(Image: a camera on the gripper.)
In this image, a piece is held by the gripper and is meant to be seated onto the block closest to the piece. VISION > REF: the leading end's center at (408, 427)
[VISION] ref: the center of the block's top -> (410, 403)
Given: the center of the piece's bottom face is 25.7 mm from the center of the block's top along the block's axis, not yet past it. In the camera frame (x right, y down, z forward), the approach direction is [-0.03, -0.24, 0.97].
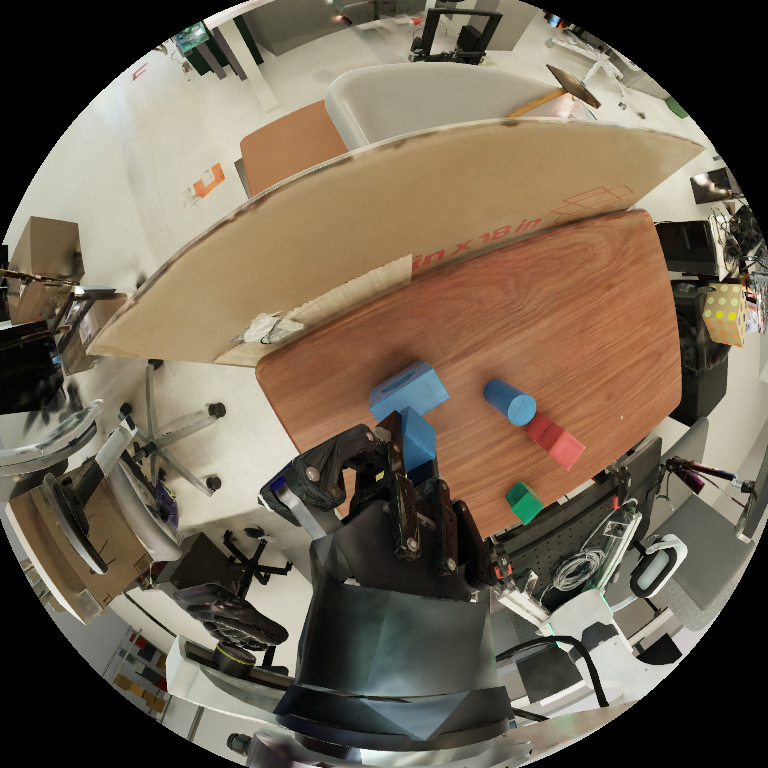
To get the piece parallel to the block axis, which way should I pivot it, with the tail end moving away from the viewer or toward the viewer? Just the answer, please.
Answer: toward
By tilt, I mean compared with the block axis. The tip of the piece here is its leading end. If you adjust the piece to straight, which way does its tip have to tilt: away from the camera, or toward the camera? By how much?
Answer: Away from the camera, 14 degrees
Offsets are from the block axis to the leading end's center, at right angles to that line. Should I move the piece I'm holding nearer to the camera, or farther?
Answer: I should move it nearer.
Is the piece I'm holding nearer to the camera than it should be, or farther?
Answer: It's farther than it should be.
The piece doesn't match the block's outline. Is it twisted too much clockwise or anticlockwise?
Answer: anticlockwise
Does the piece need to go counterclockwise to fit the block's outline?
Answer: No
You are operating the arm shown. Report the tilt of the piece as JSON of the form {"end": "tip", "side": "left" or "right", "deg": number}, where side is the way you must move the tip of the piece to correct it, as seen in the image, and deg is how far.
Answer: {"end": "tip", "side": "left", "deg": 16}
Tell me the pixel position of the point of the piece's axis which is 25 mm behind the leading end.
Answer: (404, 452)
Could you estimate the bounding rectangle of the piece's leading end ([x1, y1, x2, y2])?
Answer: [379, 404, 436, 448]
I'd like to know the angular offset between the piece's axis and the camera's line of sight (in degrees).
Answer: 41 degrees
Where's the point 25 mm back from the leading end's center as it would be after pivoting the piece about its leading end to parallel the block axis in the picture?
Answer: (412, 443)
